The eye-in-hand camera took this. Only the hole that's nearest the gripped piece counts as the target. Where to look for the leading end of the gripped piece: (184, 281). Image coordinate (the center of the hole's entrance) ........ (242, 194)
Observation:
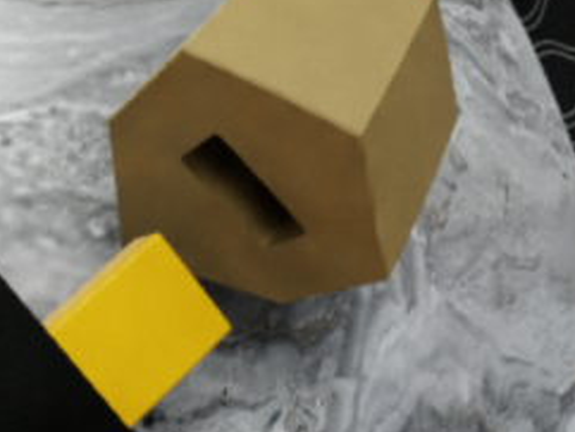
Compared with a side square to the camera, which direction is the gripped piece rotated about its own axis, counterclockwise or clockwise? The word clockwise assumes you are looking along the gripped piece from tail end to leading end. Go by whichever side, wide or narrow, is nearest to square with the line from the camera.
clockwise
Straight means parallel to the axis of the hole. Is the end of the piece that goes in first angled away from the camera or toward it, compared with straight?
toward
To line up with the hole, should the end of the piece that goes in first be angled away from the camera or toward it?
away
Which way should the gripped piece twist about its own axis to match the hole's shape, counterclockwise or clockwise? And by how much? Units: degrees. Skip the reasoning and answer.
counterclockwise, 1 deg
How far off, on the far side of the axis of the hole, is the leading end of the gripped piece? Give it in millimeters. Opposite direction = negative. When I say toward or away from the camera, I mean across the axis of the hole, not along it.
16.5
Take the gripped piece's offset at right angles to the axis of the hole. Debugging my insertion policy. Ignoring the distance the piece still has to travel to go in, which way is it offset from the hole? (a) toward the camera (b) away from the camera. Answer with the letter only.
b
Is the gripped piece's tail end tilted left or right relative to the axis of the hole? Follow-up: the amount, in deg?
left, 9 deg
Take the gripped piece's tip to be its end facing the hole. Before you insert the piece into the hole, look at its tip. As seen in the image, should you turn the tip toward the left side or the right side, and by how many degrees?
The left side, 9 degrees
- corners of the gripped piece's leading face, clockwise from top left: (135, 237), (159, 230), (234, 328), (205, 327)
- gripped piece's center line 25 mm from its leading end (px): (105, 356)
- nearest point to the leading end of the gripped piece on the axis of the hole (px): (203, 248)
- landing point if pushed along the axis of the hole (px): (221, 230)
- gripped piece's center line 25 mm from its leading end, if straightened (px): (120, 365)
